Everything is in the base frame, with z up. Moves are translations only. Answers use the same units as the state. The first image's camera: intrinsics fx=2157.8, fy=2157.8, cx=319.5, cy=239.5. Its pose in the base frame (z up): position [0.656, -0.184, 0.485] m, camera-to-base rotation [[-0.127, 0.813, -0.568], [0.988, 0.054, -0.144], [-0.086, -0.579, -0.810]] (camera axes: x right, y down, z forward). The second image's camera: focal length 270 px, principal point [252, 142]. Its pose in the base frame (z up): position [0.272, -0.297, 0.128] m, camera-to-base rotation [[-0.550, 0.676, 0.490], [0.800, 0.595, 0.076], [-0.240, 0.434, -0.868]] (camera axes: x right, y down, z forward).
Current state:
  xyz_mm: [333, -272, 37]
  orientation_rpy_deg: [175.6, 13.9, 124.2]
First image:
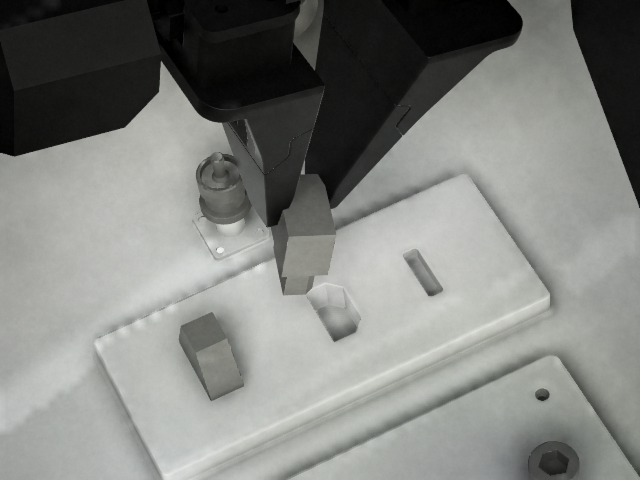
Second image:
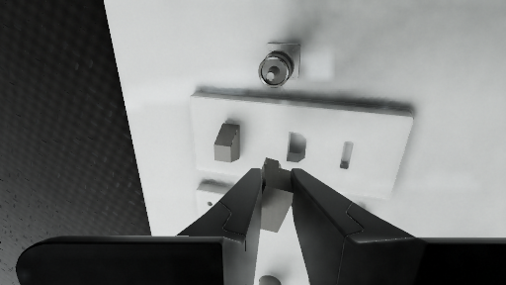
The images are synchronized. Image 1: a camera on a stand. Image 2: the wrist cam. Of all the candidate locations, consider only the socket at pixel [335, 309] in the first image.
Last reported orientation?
[175.6, 13.9, 124.2]
